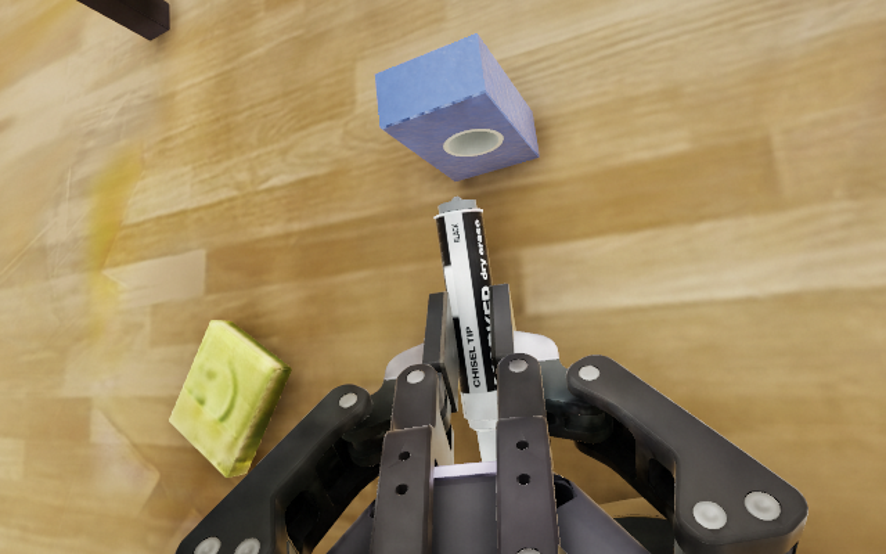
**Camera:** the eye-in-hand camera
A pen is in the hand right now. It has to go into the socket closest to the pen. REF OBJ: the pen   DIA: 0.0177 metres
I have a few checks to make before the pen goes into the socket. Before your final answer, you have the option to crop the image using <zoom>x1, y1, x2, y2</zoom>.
<zoom>200, 50, 580, 430</zoom>
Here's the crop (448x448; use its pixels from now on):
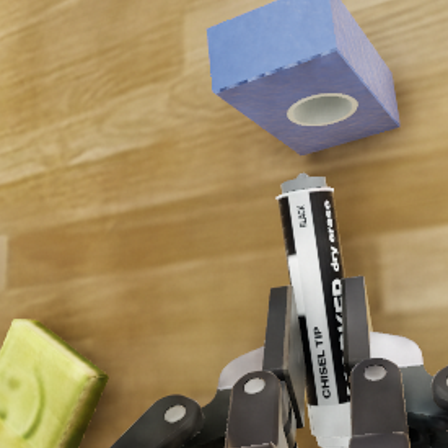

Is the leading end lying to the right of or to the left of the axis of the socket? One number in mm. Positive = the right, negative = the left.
-8.8

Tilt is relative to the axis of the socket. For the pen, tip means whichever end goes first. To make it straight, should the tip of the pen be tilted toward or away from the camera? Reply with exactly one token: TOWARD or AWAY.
AWAY

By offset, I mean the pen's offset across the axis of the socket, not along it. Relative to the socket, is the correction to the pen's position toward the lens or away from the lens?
Away from the lens
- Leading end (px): (301, 173)
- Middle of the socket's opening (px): (322, 110)
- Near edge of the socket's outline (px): (321, 96)
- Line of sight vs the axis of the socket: 65 degrees
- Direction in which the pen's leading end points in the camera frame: [-0.14, -0.99, 0.03]
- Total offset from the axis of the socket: 9.7 mm
